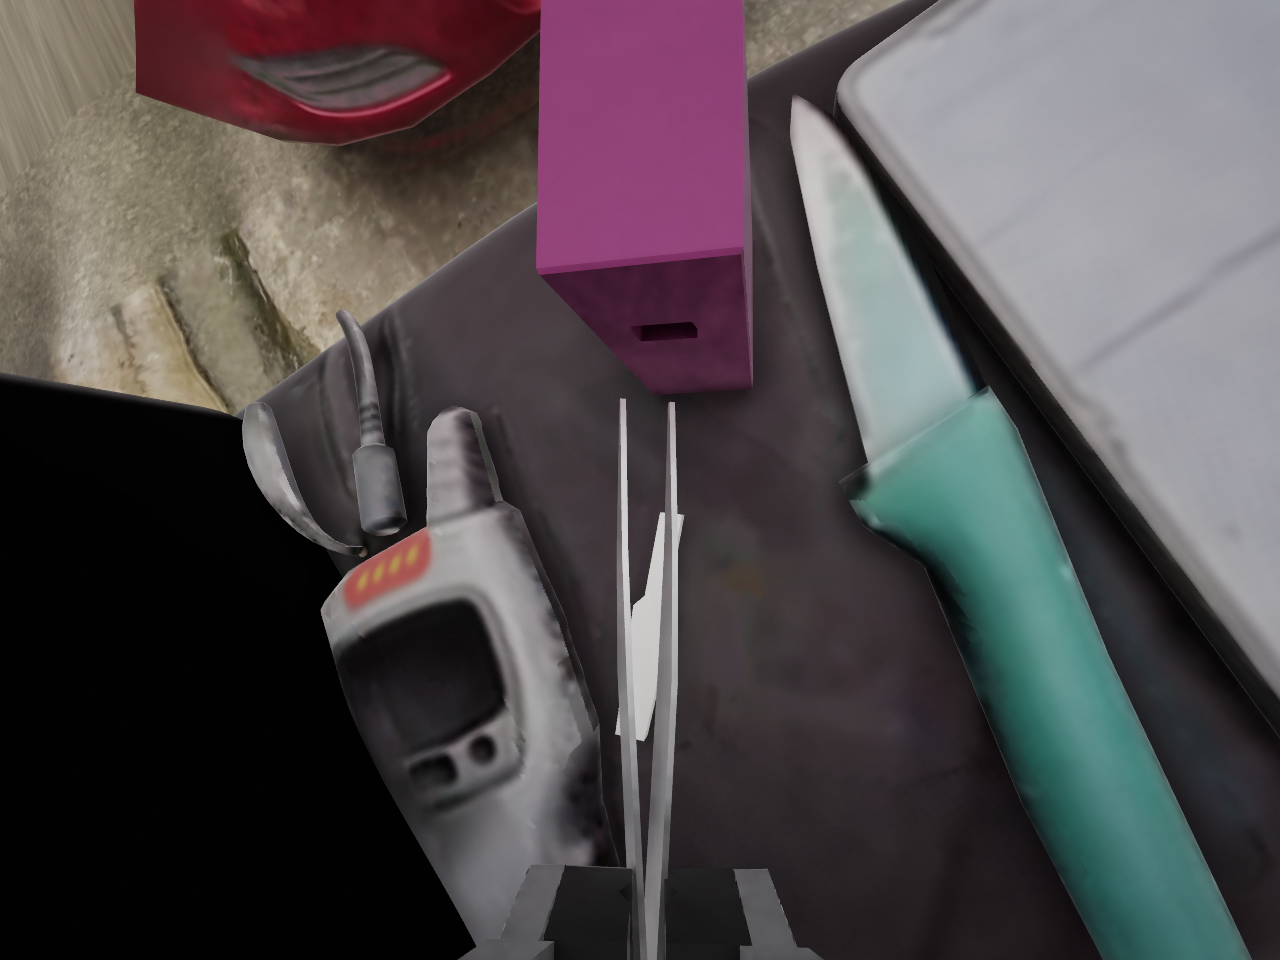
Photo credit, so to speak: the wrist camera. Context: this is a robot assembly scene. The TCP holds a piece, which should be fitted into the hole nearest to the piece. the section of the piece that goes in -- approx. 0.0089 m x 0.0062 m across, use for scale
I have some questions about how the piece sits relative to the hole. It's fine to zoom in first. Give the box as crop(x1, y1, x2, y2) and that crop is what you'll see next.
crop(490, 250, 880, 640)
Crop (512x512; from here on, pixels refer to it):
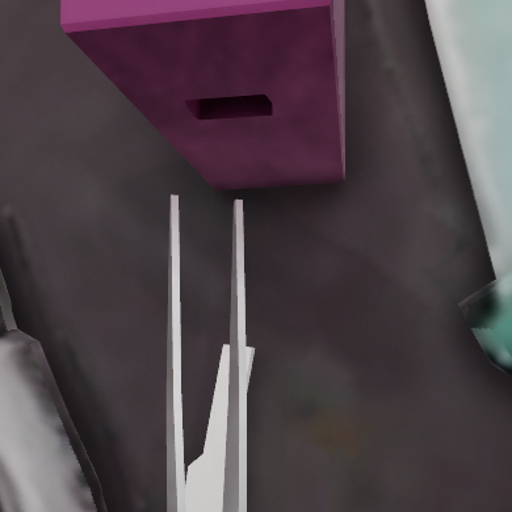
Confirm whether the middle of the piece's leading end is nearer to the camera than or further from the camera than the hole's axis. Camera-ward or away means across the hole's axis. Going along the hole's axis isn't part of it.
Further
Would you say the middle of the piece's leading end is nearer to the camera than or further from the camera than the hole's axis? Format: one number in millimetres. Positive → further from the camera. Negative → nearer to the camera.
+1.9
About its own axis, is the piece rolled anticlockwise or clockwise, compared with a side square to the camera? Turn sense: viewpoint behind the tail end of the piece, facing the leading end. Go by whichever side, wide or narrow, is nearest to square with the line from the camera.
Clockwise
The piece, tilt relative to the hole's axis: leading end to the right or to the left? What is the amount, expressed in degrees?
0 deg
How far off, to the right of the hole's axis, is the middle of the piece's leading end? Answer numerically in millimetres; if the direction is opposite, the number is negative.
-2.8
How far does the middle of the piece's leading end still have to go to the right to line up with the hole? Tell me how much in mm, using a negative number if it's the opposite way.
+2.8
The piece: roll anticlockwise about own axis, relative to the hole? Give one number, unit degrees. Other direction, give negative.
-25
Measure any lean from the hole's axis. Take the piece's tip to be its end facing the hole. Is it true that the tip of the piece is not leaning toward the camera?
Yes
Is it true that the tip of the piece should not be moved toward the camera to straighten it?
No
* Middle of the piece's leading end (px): (206, 198)
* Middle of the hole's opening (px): (230, 107)
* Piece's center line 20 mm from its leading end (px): (206, 362)
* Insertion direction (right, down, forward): [0.01, -1.00, 0.05]
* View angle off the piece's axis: 72 deg
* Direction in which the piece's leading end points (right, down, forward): [0.00, -0.99, 0.16]
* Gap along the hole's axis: 10.6 mm
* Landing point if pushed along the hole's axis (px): (207, 113)
